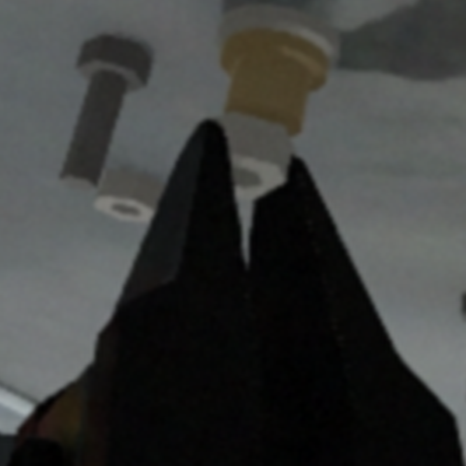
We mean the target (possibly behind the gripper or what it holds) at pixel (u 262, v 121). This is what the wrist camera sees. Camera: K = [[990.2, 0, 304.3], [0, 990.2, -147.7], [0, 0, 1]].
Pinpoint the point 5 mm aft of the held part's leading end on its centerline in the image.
[238, 177]

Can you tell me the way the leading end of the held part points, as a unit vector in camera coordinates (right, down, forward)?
[0.14, -0.72, 0.68]

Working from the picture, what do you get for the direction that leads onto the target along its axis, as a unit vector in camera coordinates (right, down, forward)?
[0.16, -0.77, 0.62]

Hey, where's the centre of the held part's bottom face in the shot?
[246, 138]

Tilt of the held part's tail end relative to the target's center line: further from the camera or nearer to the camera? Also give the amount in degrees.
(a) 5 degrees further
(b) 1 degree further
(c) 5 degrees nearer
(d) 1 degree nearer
c

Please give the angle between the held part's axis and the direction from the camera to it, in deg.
64

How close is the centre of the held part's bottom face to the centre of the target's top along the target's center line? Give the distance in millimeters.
3 mm

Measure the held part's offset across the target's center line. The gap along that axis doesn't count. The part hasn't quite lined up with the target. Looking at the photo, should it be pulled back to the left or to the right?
It should be pulled back to the right.

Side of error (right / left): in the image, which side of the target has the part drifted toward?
Left
